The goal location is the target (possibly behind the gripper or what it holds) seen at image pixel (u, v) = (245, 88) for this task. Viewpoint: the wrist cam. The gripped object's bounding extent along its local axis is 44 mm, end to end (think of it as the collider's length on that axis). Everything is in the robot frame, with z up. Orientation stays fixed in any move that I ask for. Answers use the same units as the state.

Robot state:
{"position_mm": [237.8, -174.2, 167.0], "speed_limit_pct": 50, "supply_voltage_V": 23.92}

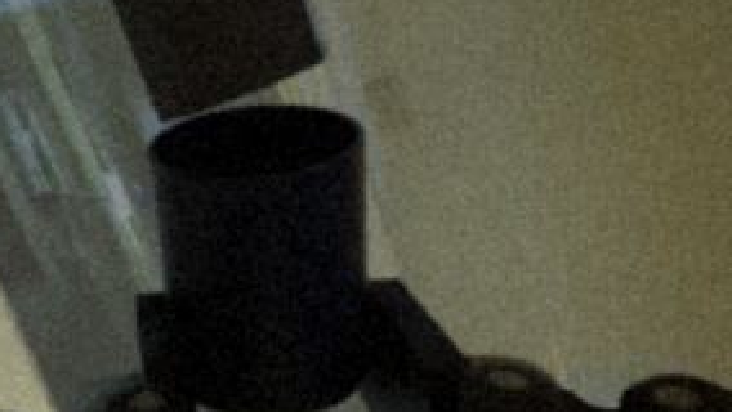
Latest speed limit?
50%
